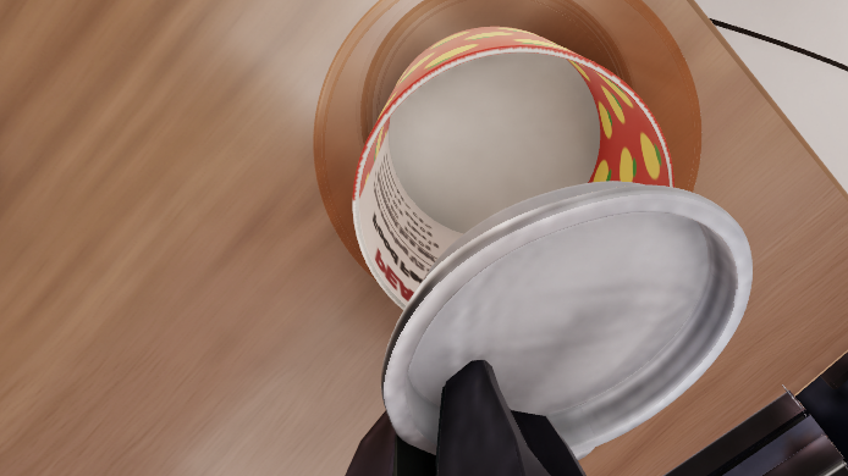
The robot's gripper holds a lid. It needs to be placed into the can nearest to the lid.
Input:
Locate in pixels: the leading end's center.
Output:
(566, 314)
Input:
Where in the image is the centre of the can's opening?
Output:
(522, 213)
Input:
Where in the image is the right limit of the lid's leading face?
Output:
(707, 248)
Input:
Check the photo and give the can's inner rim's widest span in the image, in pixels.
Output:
314 px
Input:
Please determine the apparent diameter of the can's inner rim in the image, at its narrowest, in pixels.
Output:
285 px
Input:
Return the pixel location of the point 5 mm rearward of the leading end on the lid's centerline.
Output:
(576, 335)
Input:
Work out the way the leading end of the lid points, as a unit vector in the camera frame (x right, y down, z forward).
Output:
[-0.36, -0.59, 0.72]
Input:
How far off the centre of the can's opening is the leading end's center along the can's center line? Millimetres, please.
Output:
13.6 mm
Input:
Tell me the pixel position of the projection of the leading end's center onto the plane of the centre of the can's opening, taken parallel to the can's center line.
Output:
(552, 278)
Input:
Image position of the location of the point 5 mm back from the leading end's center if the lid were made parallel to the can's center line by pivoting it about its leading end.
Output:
(571, 330)
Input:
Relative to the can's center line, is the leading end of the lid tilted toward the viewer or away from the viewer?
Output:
toward
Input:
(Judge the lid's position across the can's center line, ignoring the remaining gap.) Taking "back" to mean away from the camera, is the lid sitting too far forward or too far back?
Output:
too far back
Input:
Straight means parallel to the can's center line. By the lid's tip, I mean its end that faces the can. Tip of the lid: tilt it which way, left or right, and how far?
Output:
6° to the right
